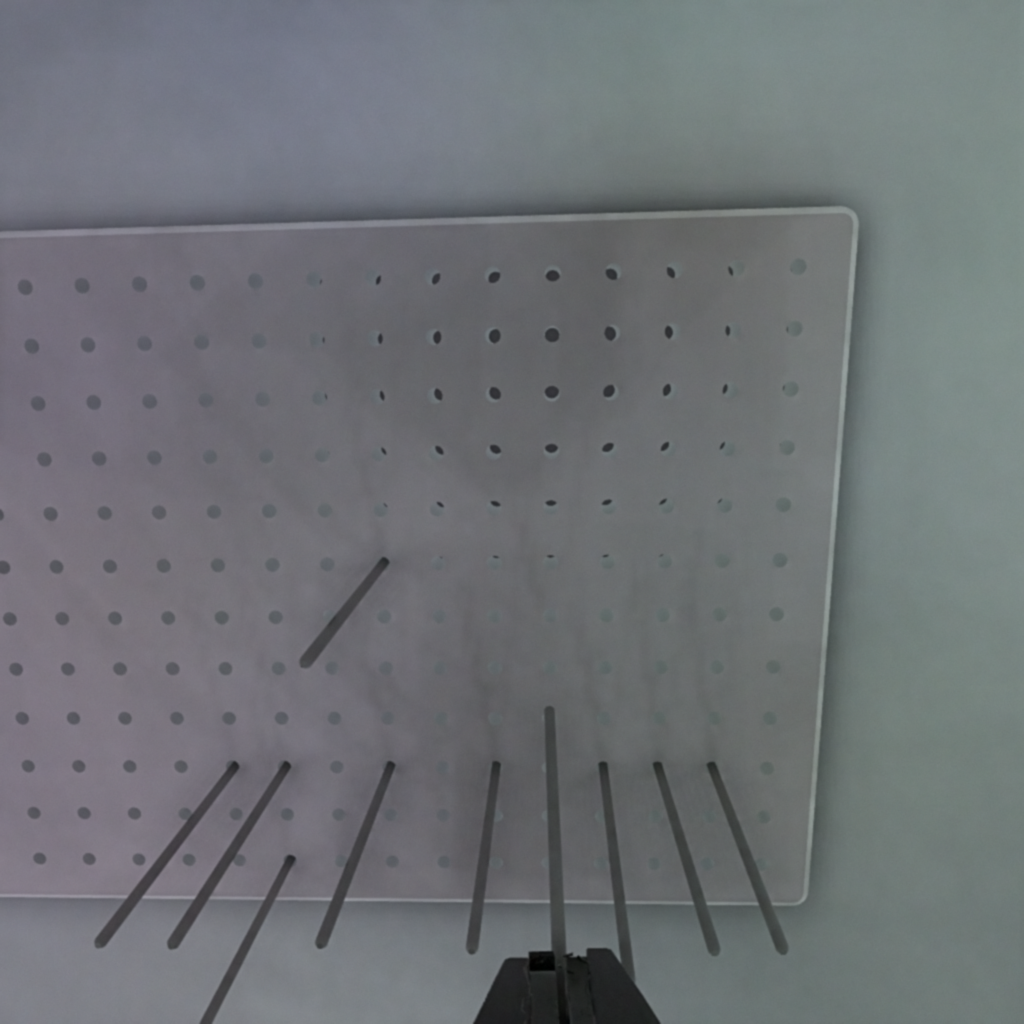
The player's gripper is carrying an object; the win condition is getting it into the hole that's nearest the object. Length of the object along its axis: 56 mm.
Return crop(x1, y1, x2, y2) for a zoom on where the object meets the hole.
crop(450, 610, 670, 830)
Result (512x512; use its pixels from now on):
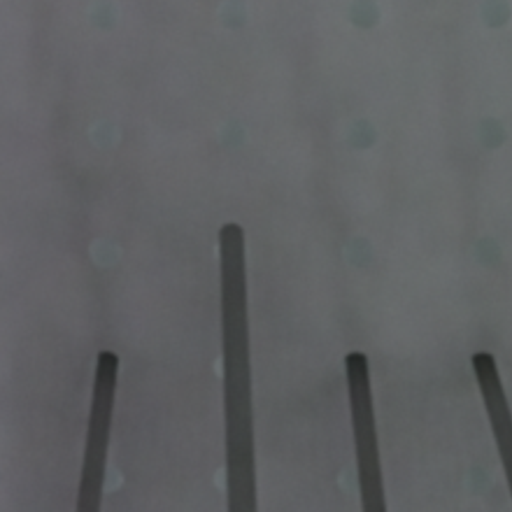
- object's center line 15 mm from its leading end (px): (237, 378)
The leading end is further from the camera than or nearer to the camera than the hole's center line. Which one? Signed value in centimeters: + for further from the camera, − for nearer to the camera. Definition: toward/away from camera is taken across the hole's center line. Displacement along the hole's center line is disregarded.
+0.04
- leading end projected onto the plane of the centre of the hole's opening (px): (231, 138)
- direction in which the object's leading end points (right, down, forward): [0.02, -0.40, 0.92]
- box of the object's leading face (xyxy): [218, 218, 243, 238]
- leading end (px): (231, 228)
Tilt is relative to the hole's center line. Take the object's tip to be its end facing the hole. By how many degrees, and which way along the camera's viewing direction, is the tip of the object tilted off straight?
12° toward the camera
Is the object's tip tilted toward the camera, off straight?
Yes.
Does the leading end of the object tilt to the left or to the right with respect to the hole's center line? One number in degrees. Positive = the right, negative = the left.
-1
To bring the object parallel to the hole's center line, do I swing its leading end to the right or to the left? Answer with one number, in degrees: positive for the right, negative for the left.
+1
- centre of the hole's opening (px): (232, 134)
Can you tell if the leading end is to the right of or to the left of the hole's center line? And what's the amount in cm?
0.01 cm left
